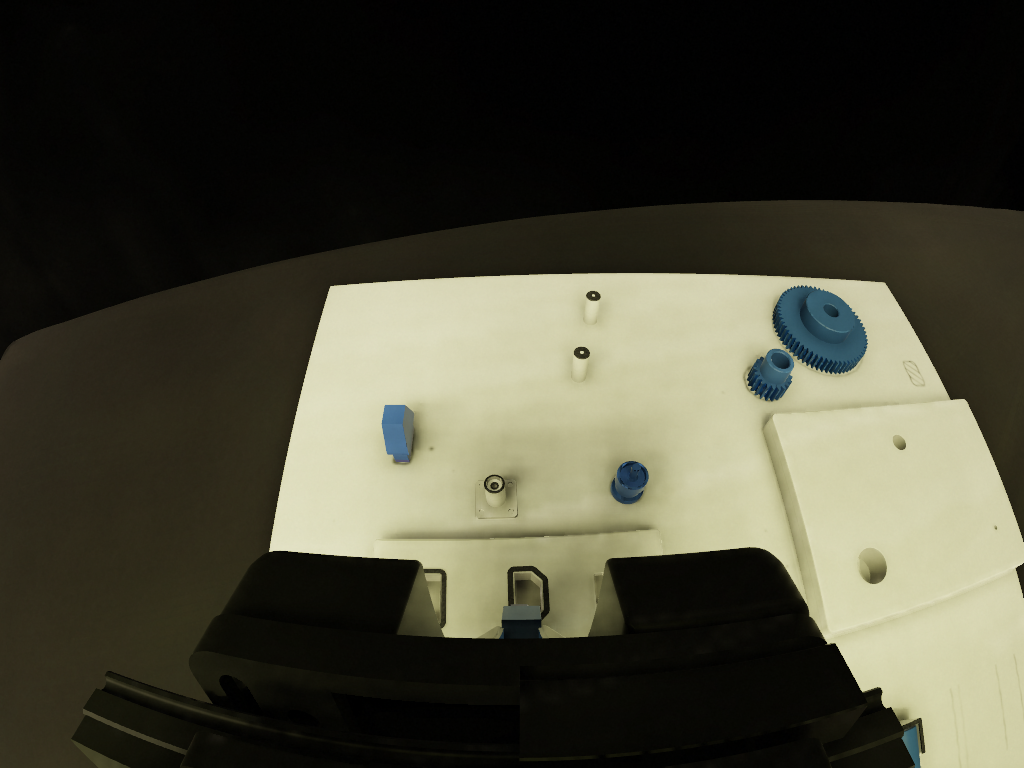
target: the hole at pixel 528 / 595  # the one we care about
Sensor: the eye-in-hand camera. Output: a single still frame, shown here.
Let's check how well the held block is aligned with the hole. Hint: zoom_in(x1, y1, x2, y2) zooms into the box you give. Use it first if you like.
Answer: zoom_in(430, 550, 600, 720)
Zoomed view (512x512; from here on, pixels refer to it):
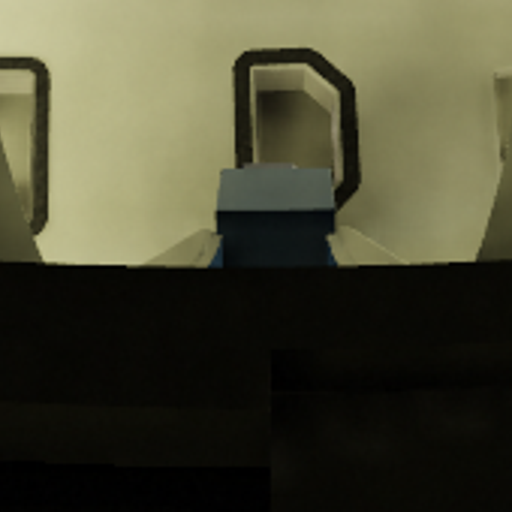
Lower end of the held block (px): (277,228)
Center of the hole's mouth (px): (296,138)
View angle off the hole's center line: 12 deg
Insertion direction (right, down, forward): [0.02, 0.59, 0.81]
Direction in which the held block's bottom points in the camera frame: [0.02, 0.17, 0.99]
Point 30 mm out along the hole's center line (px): (299,80)
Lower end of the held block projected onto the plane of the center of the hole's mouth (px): (277,237)
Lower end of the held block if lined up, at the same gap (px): (297,125)
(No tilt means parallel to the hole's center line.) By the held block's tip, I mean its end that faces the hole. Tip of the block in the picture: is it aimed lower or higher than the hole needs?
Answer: higher
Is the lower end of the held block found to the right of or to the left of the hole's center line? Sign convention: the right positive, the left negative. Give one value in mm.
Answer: -2.5
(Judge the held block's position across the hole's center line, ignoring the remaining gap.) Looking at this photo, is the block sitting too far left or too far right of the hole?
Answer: It's sitting too far left.
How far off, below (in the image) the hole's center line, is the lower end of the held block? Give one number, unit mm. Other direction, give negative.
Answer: +12.9
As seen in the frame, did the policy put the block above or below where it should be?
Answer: Below
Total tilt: 26 deg
